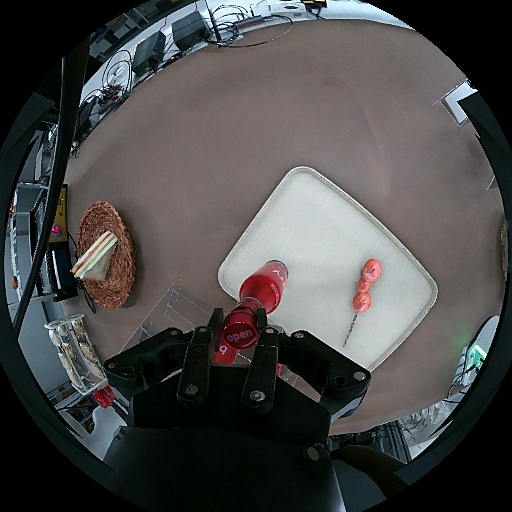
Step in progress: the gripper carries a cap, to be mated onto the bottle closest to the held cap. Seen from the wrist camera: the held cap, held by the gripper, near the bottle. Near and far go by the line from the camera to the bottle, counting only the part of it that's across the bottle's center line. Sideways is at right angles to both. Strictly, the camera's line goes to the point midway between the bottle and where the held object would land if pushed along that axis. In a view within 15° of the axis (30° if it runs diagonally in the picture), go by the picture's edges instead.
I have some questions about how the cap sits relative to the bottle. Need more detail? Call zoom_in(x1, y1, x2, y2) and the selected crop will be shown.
zoom_in(200, 260, 300, 360)
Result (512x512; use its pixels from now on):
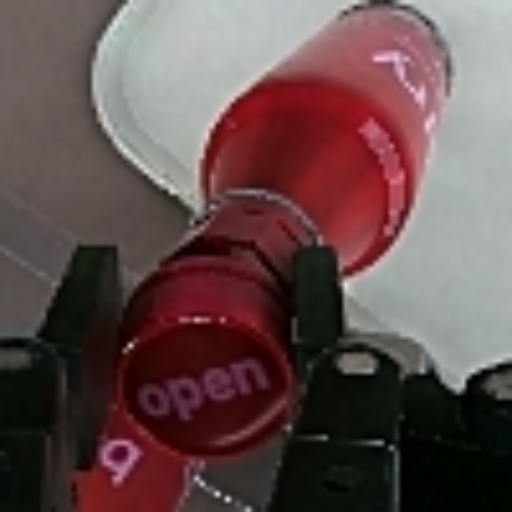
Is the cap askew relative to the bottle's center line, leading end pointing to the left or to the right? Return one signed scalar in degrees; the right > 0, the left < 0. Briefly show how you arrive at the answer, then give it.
Leading end at [209, 335]
10 mm back along its center line: [206, 366]
If it were straight, that would be at [190, 363]
The difference has a component of 15.5 px to the right
At about 6.46 px/mm, that's 15.5 / 6.46 = 2.4 mm
Its rear end leans asin(2.4 / 10) = 14° that way, so its leading end points to the left
Final answer: -14
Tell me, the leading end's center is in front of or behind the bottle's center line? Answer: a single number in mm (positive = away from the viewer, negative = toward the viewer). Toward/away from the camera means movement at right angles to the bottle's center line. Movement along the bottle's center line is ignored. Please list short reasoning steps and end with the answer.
Leading end at [209, 335], bottle at [223, 298]
Gap along the axis ≈ 4.3 mm
Pushed straight on, it lands at [217, 324]
Its miss has a component of 23.9 px away from the viewer
Scale that way ≈ 5.06 px/mm
Offset = 23.9 / 5.06 = 4.7 mm
Final answer: 4.7
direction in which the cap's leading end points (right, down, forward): [-0.02, -0.16, 0.99]
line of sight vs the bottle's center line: 31°
